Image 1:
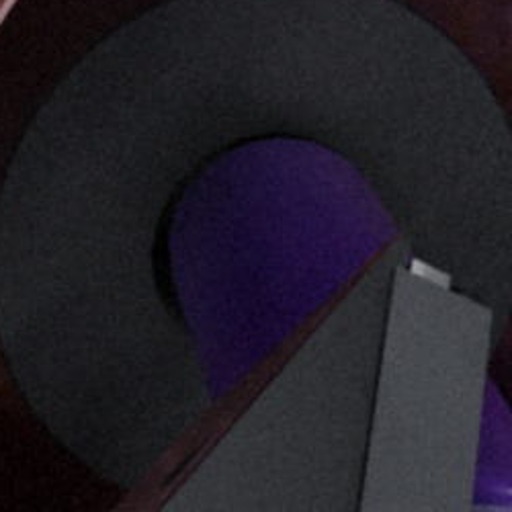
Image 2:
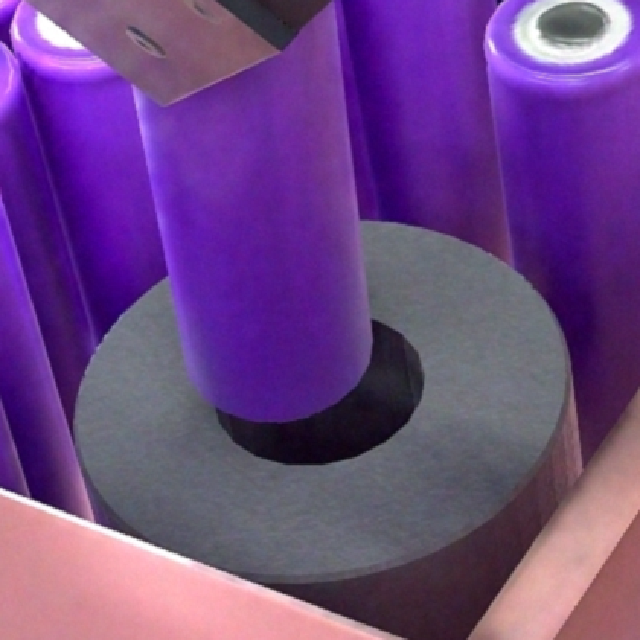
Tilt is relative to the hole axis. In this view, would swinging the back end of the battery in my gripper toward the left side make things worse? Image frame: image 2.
No

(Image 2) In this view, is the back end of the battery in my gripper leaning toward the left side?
No

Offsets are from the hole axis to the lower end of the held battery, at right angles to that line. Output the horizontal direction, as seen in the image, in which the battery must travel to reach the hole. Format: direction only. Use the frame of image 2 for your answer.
right

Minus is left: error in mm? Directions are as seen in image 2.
-3.1 mm

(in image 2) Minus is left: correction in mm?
3.1 mm

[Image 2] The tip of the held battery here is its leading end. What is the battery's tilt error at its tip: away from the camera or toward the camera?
The tip is off by 6° away from the camera.

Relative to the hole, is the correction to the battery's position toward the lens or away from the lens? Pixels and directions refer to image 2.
Away from the lens

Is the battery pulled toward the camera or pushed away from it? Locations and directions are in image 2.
pulled
